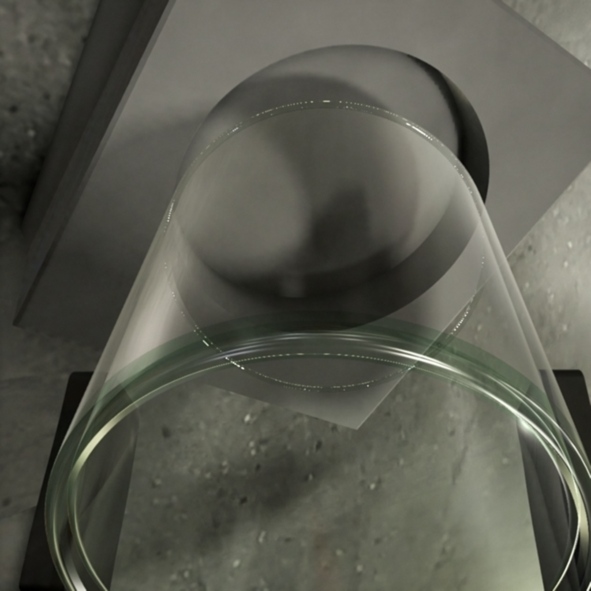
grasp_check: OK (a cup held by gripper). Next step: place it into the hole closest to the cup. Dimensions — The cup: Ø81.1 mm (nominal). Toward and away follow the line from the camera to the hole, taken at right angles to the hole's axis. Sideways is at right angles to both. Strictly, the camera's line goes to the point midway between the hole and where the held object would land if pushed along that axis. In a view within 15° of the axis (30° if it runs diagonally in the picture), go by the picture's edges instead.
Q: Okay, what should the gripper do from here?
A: Swing the cup's tail end 10° to the right and 12° away from the viewer, pivoting on its leading end. Move the cup 7.8 mm to the right and 3.9 mm toward the viewer. Then push it straight in.
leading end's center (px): (324, 261)
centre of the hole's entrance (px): (335, 209)
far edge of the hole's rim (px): (380, 318)
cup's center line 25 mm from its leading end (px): (323, 313)
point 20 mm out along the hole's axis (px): (354, 250)
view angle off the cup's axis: 27°
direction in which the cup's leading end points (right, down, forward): [0.05, -0.50, 0.86]
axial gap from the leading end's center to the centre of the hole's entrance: 13.7 mm
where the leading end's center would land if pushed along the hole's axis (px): (313, 232)
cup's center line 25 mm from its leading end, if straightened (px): (349, 323)
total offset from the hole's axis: 8.7 mm
